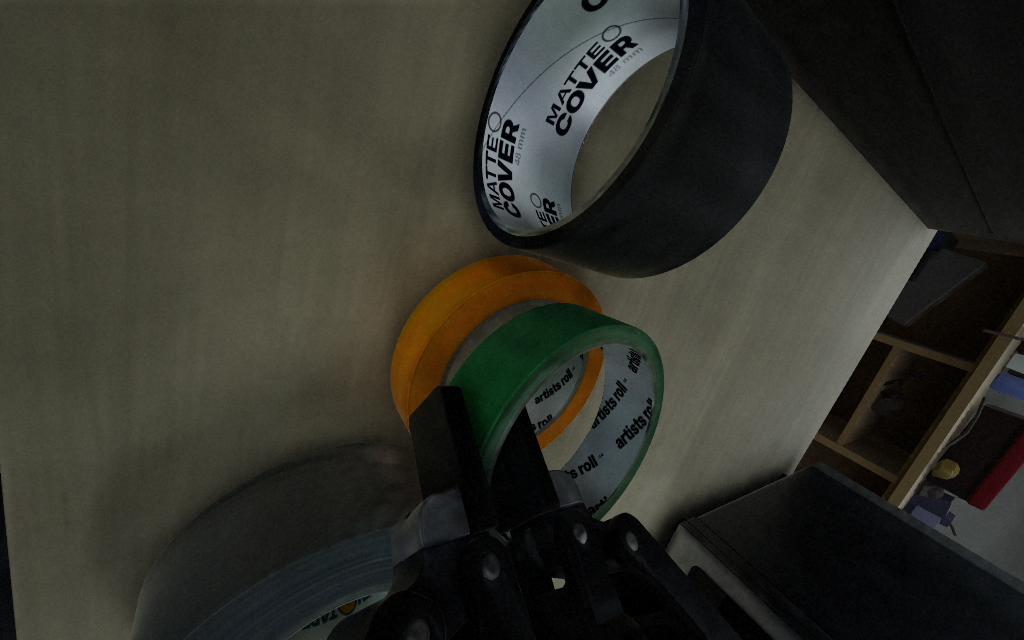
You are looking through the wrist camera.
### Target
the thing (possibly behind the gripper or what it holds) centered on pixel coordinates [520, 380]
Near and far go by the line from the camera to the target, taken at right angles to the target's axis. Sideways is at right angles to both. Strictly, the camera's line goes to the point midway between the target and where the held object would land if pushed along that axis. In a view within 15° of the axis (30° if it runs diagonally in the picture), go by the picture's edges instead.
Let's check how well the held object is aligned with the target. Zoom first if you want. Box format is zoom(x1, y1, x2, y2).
zoom(260, 120, 780, 640)
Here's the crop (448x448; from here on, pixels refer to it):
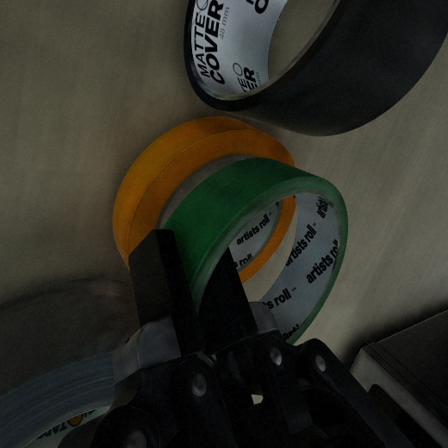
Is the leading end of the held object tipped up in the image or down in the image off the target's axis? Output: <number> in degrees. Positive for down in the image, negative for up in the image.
6
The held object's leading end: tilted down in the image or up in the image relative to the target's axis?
down
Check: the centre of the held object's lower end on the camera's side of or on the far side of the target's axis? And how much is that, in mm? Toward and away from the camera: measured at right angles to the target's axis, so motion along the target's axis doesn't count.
camera's side, 11.0 mm
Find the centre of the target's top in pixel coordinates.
(224, 224)
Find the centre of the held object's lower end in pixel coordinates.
(238, 253)
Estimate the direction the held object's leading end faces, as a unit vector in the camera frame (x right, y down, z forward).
[-0.58, -0.31, 0.75]
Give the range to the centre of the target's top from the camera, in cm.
18.4 cm
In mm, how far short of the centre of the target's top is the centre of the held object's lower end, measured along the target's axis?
28.6 mm
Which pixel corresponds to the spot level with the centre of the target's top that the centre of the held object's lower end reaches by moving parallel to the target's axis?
(207, 221)
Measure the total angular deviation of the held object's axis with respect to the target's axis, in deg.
6°
